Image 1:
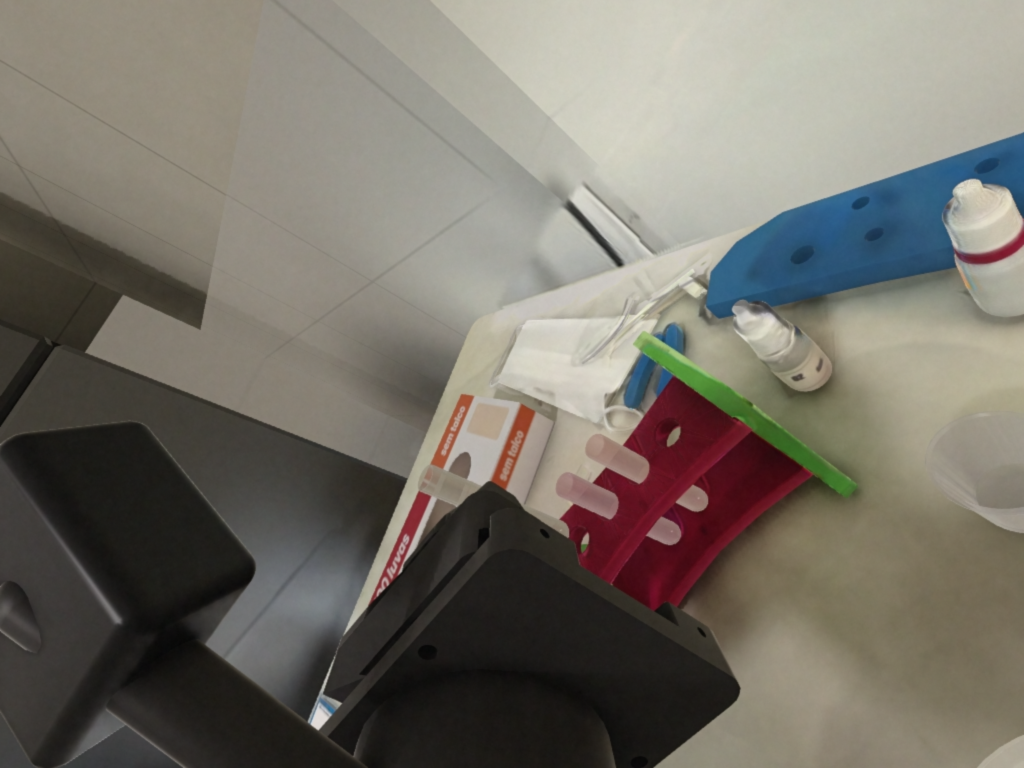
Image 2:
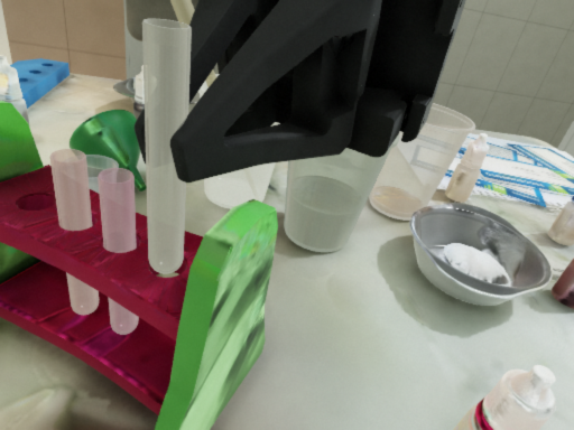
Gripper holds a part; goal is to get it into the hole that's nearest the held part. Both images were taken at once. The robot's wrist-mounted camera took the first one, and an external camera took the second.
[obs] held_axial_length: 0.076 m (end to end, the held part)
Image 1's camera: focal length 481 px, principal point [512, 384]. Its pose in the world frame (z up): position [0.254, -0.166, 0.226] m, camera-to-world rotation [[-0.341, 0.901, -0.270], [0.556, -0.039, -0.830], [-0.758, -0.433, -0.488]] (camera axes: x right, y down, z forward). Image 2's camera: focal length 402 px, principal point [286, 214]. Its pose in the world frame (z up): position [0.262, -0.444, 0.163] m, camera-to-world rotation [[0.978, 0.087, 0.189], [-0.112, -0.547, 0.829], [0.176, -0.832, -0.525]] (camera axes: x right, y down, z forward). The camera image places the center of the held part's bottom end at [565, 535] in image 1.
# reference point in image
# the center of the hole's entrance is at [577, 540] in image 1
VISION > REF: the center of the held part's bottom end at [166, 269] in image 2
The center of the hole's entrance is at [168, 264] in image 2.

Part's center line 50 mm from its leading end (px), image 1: [479, 499]
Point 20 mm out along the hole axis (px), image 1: [545, 527]
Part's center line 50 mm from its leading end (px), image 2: [166, 128]
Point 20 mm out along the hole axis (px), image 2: [169, 216]
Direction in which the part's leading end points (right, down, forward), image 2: [-0.17, 0.83, 0.54]
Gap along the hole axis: 2.4 mm
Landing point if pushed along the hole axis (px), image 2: [166, 275]
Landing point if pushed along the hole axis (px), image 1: [569, 537]
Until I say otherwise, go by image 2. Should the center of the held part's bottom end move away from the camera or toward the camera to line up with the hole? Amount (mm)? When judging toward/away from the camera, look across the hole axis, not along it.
Away, 5.6 mm
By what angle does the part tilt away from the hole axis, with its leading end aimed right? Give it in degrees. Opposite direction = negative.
+1
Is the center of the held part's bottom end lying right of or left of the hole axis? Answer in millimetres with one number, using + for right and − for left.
-0.6
